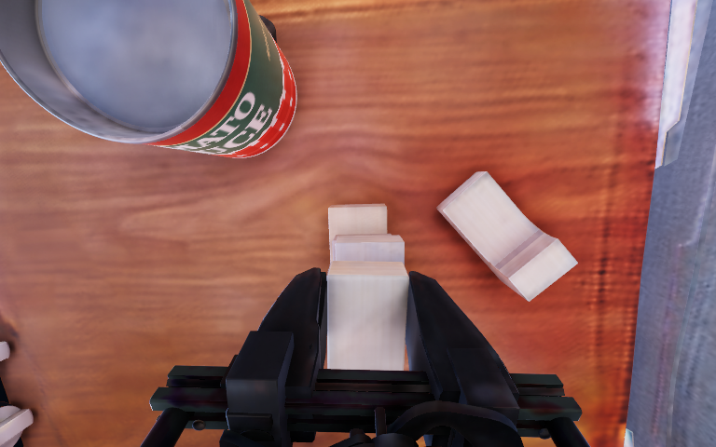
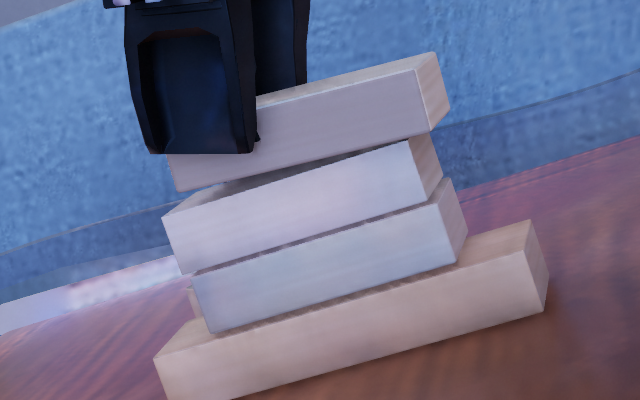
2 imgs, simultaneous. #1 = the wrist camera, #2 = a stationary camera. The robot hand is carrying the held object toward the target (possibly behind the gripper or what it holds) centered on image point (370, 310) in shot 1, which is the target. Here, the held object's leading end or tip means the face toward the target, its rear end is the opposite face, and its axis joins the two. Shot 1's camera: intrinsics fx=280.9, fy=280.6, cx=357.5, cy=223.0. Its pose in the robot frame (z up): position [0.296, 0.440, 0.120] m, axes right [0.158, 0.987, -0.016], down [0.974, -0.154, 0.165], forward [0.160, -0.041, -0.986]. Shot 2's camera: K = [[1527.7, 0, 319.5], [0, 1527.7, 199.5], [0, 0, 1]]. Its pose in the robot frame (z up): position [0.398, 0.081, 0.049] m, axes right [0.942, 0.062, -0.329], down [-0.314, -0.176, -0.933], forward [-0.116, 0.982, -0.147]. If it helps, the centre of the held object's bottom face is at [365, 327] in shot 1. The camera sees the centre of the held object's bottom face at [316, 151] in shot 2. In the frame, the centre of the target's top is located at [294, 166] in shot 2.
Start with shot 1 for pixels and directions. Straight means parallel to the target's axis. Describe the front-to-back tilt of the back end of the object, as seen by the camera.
Leaning away from the camera

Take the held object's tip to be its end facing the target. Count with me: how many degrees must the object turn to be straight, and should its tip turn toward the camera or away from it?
3.7 degrees, away from the camera.

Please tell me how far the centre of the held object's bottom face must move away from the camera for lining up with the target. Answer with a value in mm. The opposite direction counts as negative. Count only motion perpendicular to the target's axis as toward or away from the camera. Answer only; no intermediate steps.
-6.7

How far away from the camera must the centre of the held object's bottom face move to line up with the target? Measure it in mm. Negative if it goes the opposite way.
-6.7

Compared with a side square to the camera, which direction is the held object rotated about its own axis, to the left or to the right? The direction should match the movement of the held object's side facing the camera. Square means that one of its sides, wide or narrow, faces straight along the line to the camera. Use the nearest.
right

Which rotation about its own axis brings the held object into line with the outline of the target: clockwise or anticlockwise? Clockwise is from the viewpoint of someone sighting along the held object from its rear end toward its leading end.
anticlockwise

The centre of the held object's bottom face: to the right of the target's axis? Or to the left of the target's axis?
left

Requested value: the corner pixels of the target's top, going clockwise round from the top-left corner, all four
[334, 242], [405, 241], [403, 373], [338, 373]

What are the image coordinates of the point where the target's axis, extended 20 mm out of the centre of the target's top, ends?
[371, 336]

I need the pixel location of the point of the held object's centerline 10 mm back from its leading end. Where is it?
[366, 341]

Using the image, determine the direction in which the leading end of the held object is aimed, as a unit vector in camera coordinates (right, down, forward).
[0.01, -0.23, 0.97]

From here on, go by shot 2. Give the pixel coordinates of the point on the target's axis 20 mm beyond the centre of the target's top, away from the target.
[266, 86]

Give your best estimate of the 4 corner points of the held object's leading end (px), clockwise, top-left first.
[175, 194], [214, 168], [452, 110], [432, 132]

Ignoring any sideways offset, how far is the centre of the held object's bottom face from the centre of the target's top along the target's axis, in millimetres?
2.1 mm

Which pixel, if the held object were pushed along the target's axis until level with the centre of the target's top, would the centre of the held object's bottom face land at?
[319, 160]

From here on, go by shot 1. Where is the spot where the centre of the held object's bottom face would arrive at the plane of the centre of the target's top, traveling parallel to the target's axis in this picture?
[365, 324]

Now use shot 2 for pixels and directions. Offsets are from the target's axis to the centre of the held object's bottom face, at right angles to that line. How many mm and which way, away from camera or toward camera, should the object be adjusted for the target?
3.9 mm away from the camera.

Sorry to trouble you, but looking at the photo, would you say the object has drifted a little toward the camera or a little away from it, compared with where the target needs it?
toward

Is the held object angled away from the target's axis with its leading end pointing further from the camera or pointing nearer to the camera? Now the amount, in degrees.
further, 0.6°
